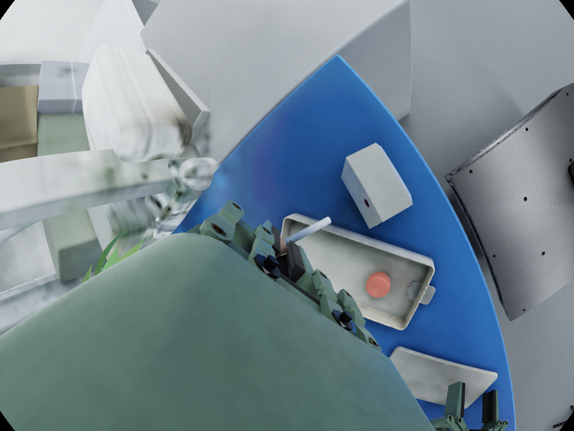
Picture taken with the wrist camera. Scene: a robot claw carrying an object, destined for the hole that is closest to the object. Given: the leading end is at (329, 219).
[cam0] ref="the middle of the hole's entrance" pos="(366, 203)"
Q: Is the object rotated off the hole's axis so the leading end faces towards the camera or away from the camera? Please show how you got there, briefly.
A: If it were straight, the object would be seen about 84° from end-on
It's seen about 71° from end-on
Its rear end leans 84 - 71 = 13° towards the camera, so its leading end points away from the camera
So: Away
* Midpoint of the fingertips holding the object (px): (276, 246)
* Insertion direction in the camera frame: [0.89, -0.46, -0.05]
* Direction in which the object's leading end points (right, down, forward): [0.88, -0.44, 0.18]
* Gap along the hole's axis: 34.7 mm
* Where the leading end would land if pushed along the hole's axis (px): (366, 200)
